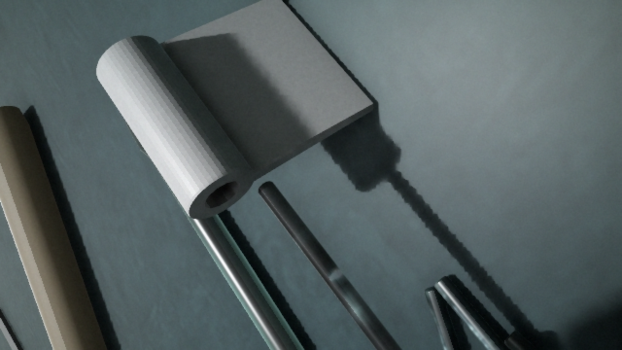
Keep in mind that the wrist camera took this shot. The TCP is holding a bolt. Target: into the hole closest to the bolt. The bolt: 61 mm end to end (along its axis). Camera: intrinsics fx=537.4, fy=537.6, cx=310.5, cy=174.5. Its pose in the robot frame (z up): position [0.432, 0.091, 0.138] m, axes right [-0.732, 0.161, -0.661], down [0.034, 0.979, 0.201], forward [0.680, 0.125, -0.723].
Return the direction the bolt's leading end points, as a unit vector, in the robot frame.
[0.63, -0.77, 0.01]

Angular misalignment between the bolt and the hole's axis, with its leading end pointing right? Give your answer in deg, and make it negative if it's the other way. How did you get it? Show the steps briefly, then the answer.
Leading end at (264, 185)
30 mm back along its center line: (341, 286)
If it were straight, that would be at (339, 288)
The difference has a component of 2.0 px right
At about 4.55 px/mm, that's 2.0 / 4.55 = 0.4 mm
Its back end leans asin(0.4 / 30) = 1° that way, so its leading end points left
Answer: -1

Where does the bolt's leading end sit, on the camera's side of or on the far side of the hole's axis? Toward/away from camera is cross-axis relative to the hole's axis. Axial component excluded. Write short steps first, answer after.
Leading end at (264, 185), hole at (222, 194)
Gap along the axis ≈ 3.3 mm
Pushed straight in, it lands at (256, 175)
Its miss has a component of 4.0 px away from the camera
Scale that way ≈ 1.63 px/mm
Offset = 4.0 / 1.63 = 2.5 mm
Answer: far side

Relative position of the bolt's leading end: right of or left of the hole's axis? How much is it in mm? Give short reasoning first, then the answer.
Leading end at (264, 185), hole at (222, 194)
Gap along the axis ≈ 3.3 mm
Pushed straight in, it lands at (256, 175)
Its miss has a component of 38.8 px right
Scale that way ≈ 4.24 px/mm
Offset = 38.8 / 4.24 = 9.2 mm
Answer: right, 9.2 mm

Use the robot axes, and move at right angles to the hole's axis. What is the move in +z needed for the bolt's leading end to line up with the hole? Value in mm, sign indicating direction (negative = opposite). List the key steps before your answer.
Move right ≈ -9.1 mm, along [-0.53, -0.42, -0.73]
Move away from the camera ≈ -2.4 mm, along [0.57, 0.46, -0.68]
z: -9.1 × -0.73 + -2.4 × -0.68 = 8.3 mm
Answer: 8.3

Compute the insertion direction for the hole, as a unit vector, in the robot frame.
[0.62, -0.78, 0.00]
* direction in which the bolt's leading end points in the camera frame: [-0.59, -0.73, 0.33]
